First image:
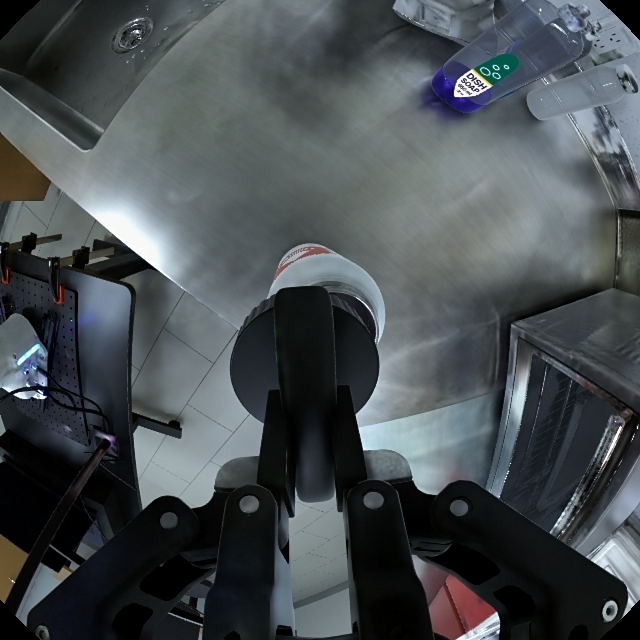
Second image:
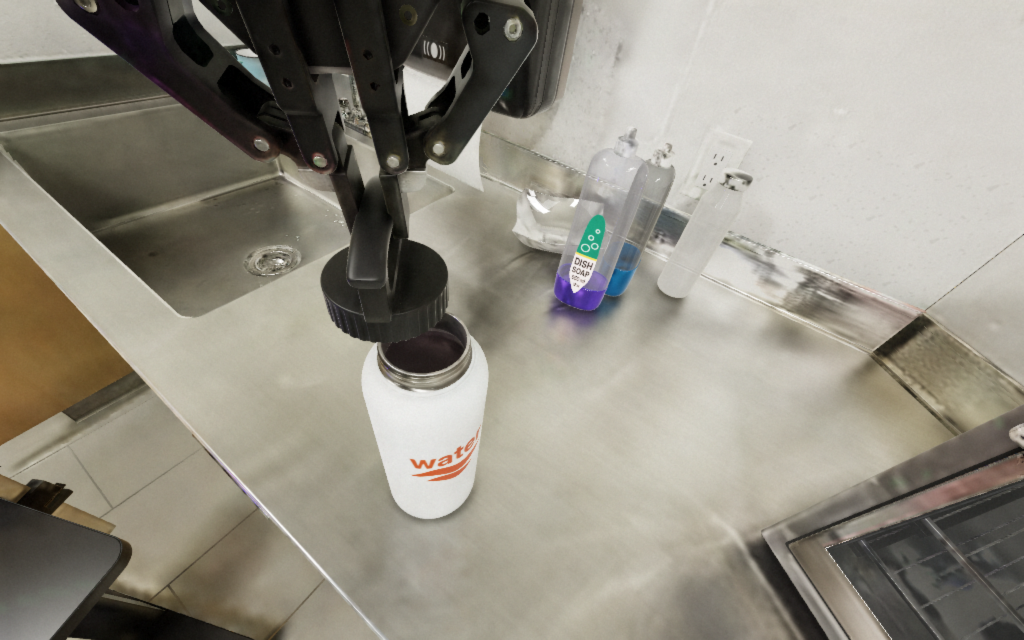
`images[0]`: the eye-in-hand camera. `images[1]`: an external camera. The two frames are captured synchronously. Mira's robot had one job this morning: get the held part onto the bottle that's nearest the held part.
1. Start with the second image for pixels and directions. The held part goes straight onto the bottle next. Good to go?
No. Move the held part 18 mm to the right and 6 mm toward the viewer. Then guide it straight on.
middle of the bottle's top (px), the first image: (332, 336)
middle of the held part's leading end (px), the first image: (303, 354)
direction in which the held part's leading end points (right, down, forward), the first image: [-0.09, -0.31, 0.95]
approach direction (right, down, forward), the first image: [-0.09, -0.31, 0.95]
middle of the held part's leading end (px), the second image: (390, 299)
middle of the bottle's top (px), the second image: (425, 338)
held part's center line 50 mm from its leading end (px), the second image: (379, 227)
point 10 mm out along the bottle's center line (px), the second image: (424, 328)
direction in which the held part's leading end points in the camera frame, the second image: [-0.12, 0.68, 0.72]
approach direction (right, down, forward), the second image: [-0.13, 0.69, 0.71]
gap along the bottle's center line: 31 mm
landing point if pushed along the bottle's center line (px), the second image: (395, 334)
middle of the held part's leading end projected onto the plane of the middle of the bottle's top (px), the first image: (301, 333)
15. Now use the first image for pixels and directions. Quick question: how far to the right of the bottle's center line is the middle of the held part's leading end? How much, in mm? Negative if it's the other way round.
-18
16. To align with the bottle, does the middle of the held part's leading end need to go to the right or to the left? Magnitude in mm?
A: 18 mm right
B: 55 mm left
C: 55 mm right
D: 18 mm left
A
